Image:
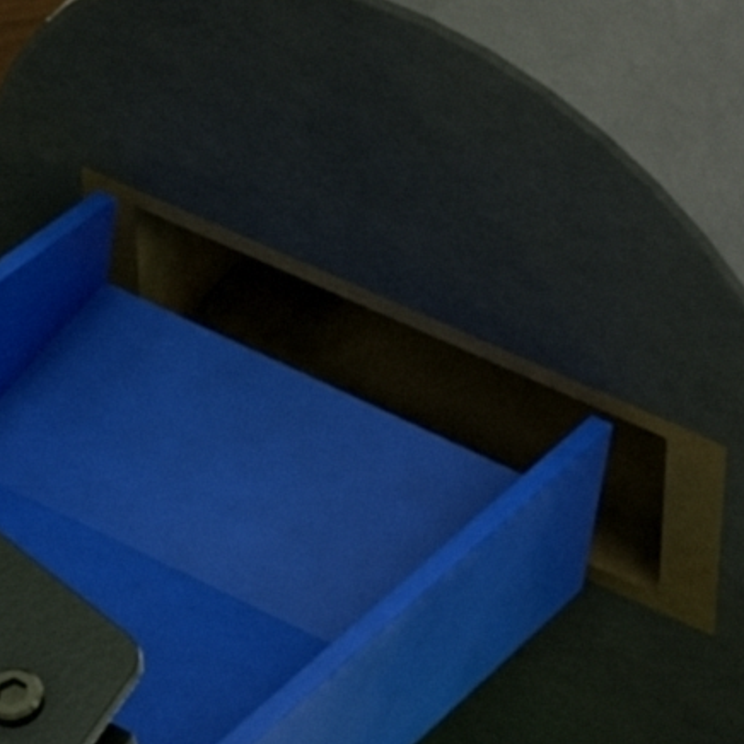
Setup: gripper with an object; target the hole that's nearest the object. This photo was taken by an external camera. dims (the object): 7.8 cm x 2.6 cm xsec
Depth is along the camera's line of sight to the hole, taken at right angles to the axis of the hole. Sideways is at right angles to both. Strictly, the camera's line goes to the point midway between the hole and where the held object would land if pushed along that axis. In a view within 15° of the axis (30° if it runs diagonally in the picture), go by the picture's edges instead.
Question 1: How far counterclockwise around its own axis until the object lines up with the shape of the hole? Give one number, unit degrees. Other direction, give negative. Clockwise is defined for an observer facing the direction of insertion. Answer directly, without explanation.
1.2
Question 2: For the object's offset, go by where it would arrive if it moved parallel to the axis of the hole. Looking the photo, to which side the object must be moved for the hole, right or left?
Right
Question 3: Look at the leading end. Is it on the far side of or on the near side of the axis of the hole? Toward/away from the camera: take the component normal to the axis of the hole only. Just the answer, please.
Near side
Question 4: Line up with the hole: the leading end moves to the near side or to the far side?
Far side
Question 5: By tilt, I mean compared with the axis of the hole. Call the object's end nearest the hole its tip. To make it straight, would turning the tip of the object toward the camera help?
Yes
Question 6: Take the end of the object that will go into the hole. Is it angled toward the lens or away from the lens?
Away from the lens
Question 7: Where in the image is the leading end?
x=337, y=387
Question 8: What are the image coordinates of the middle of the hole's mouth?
x=395, y=399
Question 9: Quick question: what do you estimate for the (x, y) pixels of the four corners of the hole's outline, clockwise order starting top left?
x=135, y=205, x=667, y=438, x=658, y=595, x=142, y=362
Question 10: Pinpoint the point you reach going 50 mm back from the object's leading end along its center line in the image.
x=120, y=563
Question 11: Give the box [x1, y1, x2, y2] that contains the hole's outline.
[135, 205, 667, 595]
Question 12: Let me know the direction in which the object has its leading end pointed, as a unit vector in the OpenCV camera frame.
[0.51, -0.43, 0.75]
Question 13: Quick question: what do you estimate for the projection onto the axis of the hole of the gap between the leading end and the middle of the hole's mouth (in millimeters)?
7 mm
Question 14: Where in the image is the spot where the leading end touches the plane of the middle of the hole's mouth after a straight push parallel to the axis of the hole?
x=364, y=357
